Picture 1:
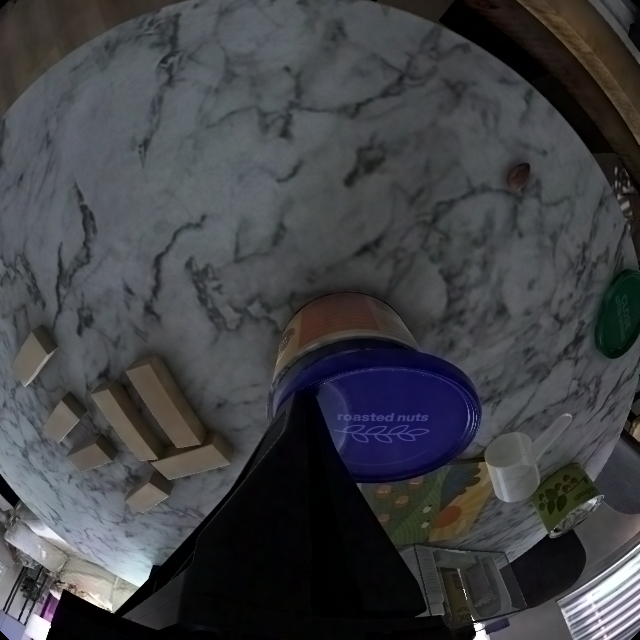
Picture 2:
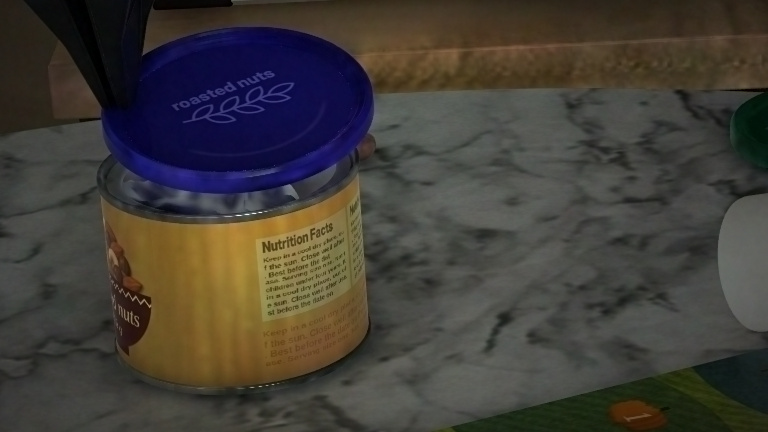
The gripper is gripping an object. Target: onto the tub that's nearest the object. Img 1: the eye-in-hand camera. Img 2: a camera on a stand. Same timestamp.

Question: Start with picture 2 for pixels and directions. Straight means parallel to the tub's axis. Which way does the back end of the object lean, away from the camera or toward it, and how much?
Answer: Toward the camera, 13 degrees.

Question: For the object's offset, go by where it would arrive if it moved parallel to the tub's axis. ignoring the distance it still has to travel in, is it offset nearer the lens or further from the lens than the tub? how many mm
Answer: further from the lens, 8.1 mm

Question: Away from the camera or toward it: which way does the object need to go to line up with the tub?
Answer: toward

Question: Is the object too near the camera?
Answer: No

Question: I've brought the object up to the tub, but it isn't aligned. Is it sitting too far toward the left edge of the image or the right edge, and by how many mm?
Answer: The right edge, 4.6 mm

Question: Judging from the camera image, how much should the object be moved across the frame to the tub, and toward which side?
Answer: 4.6 mm toward the left
